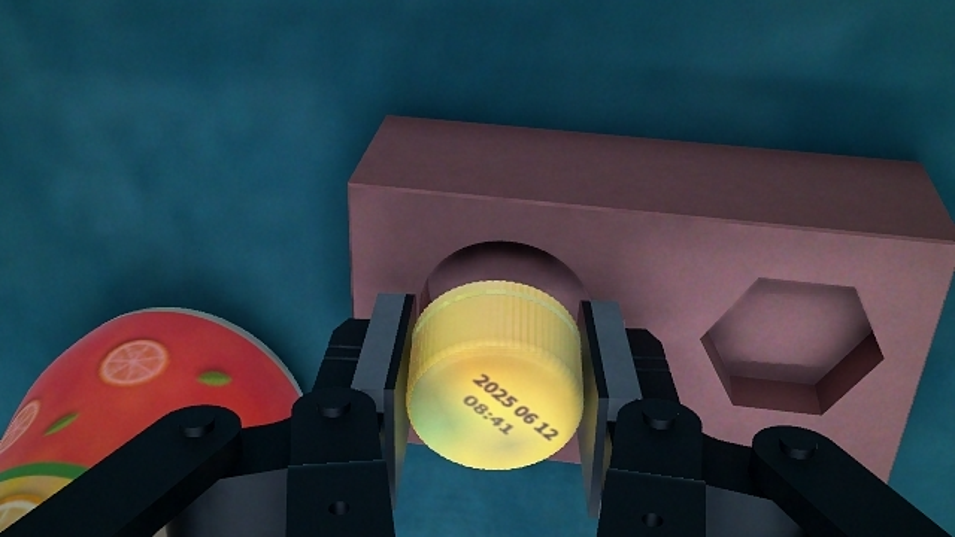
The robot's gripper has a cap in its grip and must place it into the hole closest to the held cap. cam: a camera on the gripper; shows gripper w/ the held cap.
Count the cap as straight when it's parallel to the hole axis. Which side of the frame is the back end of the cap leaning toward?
Right

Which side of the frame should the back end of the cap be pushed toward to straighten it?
Left

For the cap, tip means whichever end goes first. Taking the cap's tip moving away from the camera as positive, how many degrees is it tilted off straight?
-4.7°

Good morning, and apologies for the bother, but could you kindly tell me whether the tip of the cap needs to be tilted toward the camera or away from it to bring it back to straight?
Away

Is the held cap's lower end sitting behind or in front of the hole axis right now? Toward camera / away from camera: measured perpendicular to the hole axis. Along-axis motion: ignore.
in front

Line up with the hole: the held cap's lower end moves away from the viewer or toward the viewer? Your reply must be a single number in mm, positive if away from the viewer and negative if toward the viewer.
4.2

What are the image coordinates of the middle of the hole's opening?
(505, 317)

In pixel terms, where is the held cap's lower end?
(495, 347)

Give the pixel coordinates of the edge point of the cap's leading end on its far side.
(481, 407)

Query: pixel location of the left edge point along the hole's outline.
(419, 298)

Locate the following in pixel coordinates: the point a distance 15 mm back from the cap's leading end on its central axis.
(494, 405)

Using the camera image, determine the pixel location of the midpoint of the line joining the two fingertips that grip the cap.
(495, 359)

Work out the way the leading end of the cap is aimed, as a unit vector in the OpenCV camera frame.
[0.03, -0.59, 0.80]

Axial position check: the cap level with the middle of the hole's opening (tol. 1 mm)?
no

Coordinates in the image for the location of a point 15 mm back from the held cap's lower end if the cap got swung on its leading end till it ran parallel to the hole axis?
(484, 397)

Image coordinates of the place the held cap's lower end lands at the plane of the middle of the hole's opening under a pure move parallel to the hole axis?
(506, 299)
